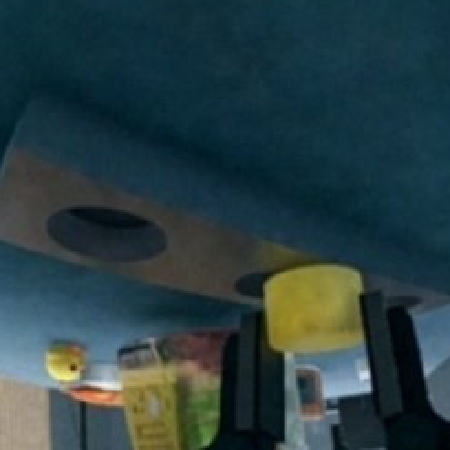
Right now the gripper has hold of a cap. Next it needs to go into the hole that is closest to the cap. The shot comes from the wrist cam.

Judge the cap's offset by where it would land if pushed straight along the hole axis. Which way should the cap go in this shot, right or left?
It should go left.
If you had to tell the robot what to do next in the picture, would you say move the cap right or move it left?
I'd say move it left.
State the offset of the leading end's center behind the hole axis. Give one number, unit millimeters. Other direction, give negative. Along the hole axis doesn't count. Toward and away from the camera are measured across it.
-4
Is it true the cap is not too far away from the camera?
Yes
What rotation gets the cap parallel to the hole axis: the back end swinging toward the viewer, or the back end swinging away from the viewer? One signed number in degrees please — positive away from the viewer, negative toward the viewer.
0
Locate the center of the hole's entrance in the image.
x=282, y=285
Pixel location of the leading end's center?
x=312, y=282
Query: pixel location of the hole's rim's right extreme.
x=330, y=281
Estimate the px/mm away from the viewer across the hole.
1.0
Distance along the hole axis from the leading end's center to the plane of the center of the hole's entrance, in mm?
1 mm
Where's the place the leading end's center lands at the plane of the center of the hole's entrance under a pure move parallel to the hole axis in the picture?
x=312, y=278
